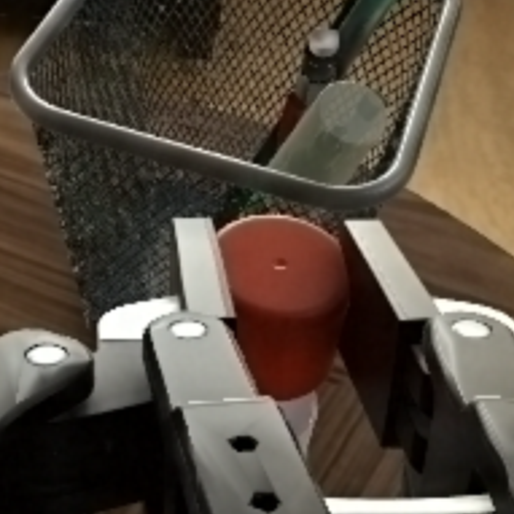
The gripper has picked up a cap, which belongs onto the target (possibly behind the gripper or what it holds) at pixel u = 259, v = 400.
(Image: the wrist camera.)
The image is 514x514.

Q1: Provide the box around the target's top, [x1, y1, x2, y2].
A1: [201, 350, 318, 453]

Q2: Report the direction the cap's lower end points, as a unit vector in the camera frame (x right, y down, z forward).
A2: [-0.04, 0.70, 0.71]

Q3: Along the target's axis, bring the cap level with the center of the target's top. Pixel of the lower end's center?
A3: (250, 398)

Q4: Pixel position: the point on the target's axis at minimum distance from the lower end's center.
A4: (272, 346)

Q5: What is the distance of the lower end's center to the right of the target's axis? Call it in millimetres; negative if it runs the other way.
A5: -1.8

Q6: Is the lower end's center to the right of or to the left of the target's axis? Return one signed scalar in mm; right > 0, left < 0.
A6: -1.8

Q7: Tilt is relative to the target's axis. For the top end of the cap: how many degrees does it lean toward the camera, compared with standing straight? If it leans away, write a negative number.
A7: -5°

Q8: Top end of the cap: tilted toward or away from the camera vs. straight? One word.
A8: away
